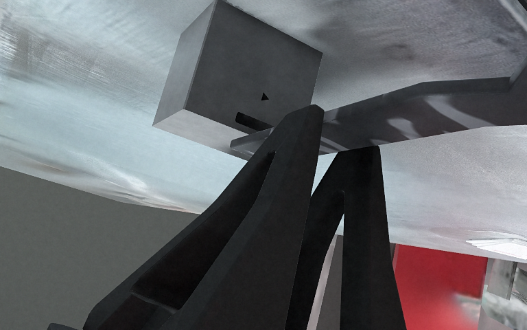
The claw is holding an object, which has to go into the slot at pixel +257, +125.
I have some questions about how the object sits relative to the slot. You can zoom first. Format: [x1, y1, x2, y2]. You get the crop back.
[170, 40, 390, 260]
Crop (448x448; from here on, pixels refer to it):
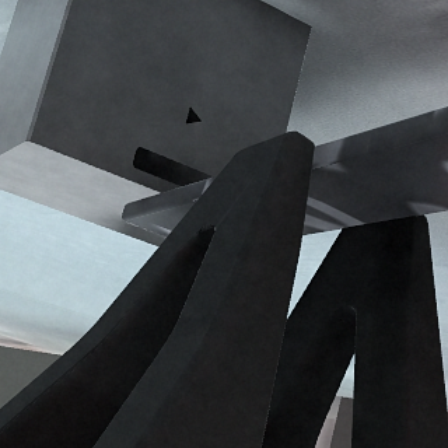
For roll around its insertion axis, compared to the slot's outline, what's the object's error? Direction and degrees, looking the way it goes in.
Clockwise 1.6°
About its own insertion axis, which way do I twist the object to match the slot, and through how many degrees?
Counterclockwise, through 1.6 degrees.
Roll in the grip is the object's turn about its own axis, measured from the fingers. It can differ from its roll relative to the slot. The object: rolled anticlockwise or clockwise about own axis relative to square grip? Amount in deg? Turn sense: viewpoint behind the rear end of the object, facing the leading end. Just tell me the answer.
anticlockwise, 7.8°
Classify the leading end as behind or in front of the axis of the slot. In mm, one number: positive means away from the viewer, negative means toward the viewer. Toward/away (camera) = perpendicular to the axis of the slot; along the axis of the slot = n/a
-8.1
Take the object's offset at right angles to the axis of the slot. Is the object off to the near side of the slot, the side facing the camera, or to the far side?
near
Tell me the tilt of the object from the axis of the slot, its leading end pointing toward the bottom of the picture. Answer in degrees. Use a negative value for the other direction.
0.8
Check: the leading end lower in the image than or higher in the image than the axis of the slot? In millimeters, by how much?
lower, 9.4 mm
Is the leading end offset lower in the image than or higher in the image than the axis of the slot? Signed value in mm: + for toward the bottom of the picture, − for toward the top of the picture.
9.4
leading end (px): (166, 228)
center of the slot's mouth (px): (177, 173)
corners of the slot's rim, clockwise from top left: (137, 145), (221, 180), (216, 200), (131, 166)
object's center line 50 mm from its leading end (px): (329, 190)
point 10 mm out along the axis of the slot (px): (202, 165)
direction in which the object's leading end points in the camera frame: [-0.46, 0.08, 0.88]
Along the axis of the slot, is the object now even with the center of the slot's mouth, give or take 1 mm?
no
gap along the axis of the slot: 5.5 mm
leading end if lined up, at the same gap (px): (191, 169)
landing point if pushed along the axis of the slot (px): (153, 231)
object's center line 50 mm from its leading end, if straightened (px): (331, 195)
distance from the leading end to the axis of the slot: 12.3 mm
